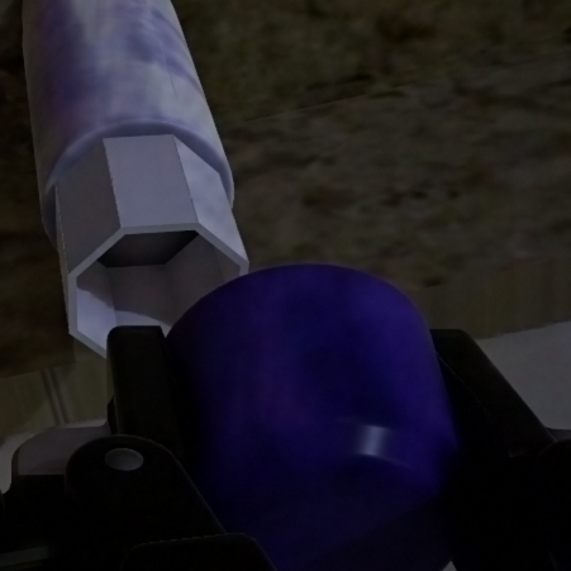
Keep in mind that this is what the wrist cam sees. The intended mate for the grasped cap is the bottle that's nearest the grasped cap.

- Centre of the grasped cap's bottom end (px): [290, 358]
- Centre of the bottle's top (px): [159, 297]
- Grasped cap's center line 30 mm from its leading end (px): [328, 544]
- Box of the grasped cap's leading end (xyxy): [156, 257, 426, 444]
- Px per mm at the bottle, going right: 6.2
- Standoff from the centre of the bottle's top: 34 mm
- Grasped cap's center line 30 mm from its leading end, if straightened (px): [349, 528]
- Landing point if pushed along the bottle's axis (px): [241, 216]
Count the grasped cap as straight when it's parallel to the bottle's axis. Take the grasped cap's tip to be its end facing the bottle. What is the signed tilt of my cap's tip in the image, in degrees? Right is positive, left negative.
5.3°
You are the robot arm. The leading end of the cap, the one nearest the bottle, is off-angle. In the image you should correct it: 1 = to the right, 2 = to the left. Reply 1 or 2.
2
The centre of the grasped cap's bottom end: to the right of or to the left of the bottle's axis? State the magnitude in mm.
Right, 16 mm
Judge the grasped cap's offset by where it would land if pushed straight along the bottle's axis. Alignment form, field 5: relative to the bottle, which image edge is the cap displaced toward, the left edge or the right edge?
Right edge
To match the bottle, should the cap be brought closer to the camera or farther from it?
Farther
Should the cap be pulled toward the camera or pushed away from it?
pushed
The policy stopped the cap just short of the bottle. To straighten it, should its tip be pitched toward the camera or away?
Its tip should be pitched away from the camera.
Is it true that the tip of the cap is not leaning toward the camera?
No
